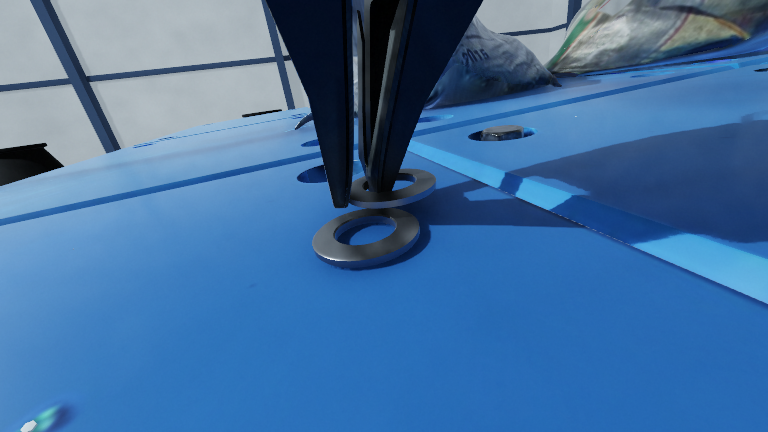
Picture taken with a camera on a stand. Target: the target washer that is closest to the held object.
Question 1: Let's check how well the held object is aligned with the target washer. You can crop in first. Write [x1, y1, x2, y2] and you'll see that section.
[260, 110, 490, 340]
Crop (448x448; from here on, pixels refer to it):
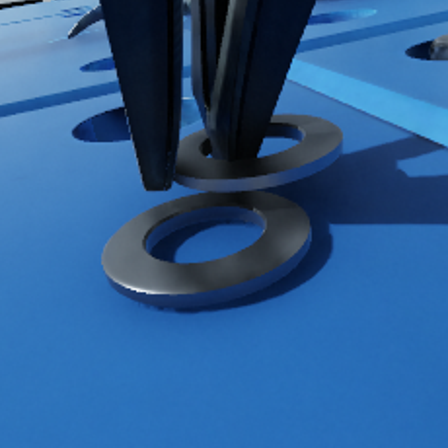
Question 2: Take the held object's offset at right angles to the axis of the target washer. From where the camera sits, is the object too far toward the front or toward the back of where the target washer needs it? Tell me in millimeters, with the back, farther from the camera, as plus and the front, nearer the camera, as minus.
+18 mm
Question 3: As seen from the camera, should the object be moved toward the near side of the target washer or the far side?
near
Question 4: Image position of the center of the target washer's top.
(204, 230)
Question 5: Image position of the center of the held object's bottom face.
(254, 155)
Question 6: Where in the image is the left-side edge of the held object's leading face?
(166, 170)
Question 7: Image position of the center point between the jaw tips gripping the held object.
(196, 164)
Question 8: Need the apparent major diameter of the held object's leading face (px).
179 px
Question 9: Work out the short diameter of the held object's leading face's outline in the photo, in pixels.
61 px
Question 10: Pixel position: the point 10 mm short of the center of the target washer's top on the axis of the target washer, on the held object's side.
(191, 165)
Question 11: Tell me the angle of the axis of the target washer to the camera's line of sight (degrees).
64 degrees
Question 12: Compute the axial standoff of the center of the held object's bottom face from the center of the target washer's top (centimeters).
0.4 cm
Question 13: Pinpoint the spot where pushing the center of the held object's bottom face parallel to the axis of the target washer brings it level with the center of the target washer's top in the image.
(257, 175)
